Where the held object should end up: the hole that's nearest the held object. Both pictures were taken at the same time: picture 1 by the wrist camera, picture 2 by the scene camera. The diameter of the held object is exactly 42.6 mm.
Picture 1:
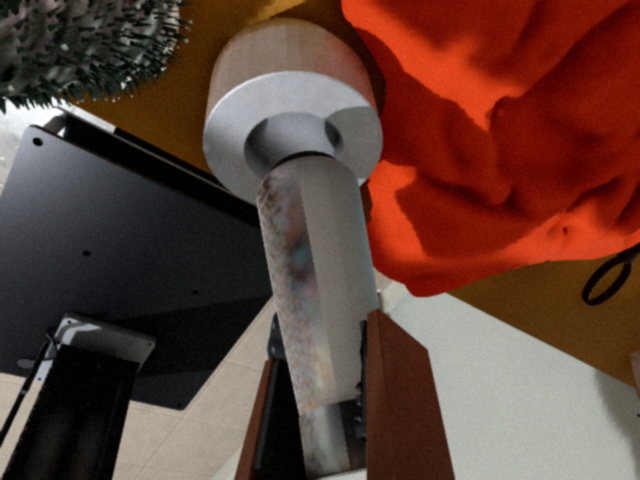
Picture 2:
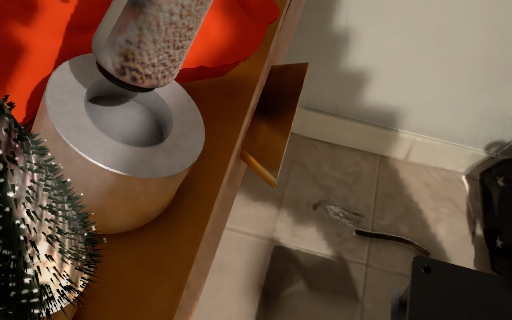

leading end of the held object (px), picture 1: [304, 176]
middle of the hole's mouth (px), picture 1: [294, 153]
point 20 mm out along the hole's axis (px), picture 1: [296, 183]
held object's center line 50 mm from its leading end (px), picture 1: [323, 282]
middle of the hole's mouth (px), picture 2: [130, 110]
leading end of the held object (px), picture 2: [127, 71]
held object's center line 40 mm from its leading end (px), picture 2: [161, 5]
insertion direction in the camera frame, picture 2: [-0.46, 0.60, 0.65]
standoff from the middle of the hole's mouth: 24.3 mm
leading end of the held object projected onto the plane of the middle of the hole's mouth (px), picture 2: [112, 104]
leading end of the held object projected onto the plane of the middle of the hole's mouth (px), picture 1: [302, 138]

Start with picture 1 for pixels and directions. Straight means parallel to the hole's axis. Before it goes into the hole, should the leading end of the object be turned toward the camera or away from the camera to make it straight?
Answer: away

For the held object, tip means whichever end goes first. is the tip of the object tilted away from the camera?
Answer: no

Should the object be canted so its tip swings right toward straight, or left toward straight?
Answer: Right

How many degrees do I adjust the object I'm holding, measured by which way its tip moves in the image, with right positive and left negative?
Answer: 5°

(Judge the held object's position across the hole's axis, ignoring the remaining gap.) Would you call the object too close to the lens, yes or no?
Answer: Yes

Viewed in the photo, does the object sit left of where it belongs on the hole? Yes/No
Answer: No

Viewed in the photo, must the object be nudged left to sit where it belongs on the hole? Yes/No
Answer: Yes

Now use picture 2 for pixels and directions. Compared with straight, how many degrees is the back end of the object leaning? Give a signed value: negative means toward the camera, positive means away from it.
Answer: +7°

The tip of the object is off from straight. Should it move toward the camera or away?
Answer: away
